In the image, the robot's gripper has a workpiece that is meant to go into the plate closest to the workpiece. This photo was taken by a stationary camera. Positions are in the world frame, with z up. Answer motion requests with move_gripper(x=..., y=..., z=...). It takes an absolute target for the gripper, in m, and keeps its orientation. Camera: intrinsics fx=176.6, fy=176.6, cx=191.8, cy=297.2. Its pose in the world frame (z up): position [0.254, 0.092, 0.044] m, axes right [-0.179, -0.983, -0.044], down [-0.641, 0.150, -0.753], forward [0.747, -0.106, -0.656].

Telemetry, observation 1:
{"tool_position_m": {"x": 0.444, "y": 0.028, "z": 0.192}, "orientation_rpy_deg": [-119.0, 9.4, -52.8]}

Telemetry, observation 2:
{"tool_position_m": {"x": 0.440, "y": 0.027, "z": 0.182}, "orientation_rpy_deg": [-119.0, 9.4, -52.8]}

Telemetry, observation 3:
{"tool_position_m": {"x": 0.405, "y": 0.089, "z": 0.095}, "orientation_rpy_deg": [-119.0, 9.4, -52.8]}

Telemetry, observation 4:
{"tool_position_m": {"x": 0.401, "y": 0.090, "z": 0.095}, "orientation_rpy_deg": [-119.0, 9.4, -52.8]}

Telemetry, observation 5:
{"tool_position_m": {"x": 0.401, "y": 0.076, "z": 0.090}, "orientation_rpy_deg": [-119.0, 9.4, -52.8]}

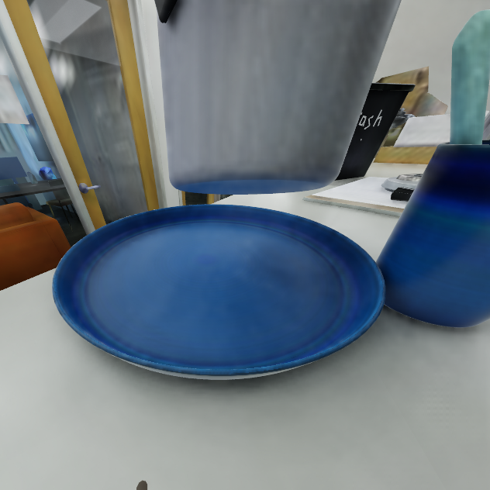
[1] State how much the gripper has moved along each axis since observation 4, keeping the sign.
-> {"x": 0.000, "y": -0.014, "z": -0.005}
